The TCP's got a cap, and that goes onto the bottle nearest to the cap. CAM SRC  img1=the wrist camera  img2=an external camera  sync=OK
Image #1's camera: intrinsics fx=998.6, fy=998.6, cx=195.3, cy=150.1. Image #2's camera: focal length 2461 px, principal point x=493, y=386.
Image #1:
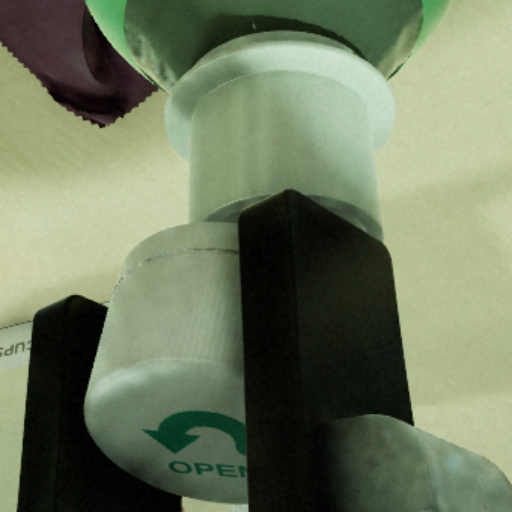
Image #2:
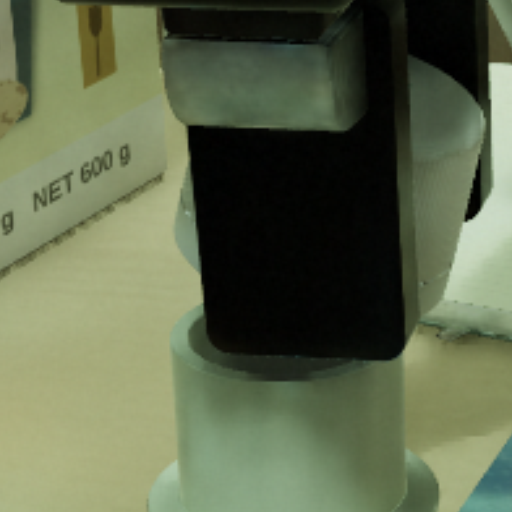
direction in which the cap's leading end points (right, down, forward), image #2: [-0.25, 0.84, 0.48]
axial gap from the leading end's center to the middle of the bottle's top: 5.1 mm
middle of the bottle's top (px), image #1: x=285, y=247

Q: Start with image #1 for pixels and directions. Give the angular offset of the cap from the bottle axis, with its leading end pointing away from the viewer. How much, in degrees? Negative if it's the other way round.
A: 12.2

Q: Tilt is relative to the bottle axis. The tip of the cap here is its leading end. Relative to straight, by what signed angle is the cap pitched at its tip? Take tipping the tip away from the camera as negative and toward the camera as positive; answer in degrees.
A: -12.2°
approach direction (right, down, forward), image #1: [0.01, -0.81, 0.58]
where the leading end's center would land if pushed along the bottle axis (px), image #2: x=312, y=298
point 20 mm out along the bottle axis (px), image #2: x=278, y=156
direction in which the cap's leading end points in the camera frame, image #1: [0.18, -0.67, 0.72]
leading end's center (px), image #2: x=310, y=255
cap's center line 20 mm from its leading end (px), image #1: x=206, y=436
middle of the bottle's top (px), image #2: x=286, y=330

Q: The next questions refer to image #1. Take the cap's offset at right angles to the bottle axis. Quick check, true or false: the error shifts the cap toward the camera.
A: False

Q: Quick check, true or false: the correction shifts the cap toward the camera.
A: True
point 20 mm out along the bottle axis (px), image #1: x=293, y=395
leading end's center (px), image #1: x=232, y=302
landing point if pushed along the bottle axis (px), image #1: x=232, y=267

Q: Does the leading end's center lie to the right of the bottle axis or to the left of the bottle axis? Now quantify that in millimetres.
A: left, 7.1 mm
